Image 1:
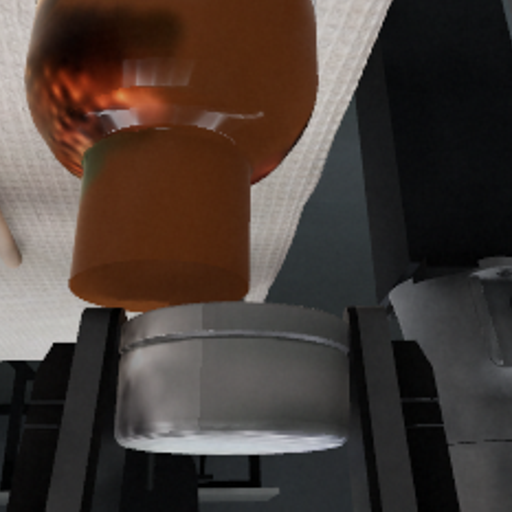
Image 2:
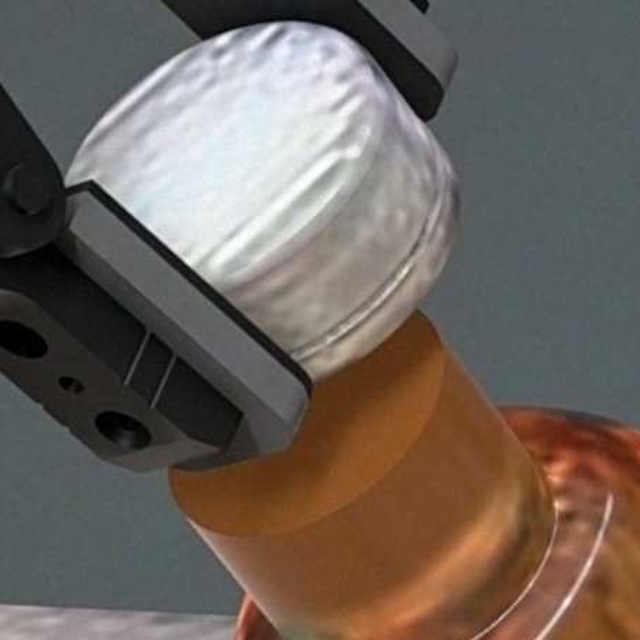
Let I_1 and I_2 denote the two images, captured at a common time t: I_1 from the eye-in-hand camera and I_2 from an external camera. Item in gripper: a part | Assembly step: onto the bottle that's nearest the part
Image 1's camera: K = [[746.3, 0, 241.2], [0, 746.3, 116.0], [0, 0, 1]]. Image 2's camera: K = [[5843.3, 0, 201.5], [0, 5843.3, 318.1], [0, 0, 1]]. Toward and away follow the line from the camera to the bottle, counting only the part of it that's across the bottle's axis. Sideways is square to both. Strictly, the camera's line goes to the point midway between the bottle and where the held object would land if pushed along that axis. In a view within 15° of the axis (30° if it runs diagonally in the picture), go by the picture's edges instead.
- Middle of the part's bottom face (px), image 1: (235, 330)
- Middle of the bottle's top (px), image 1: (160, 289)
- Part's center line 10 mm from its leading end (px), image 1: (235, 388)
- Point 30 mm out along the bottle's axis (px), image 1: (153, 463)
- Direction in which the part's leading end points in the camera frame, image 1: [0.00, -0.88, 0.48]
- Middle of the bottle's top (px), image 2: (304, 413)
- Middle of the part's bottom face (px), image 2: (294, 263)
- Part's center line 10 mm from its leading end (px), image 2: (252, 203)
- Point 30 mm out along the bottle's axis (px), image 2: (170, 233)
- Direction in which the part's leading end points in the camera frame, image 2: [0.46, 0.63, 0.62]
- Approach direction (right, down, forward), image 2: [0.48, 0.64, 0.60]
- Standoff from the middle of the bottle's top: 8.7 mm
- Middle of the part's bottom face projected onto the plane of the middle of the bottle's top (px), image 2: (331, 314)
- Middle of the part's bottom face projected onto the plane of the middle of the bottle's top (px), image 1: (234, 283)
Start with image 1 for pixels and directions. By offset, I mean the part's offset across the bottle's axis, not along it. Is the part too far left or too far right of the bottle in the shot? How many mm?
Right, 14.0 mm
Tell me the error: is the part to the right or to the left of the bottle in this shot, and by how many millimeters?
To the right, 14.0 millimeters
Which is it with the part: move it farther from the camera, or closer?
Move it farther from the camera, 3.8 mm.
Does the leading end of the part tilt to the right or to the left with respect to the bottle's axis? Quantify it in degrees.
0.6° right
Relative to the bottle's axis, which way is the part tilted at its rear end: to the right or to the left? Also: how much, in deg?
0.6° left
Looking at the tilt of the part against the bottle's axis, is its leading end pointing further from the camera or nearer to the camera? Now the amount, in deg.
1.5° nearer
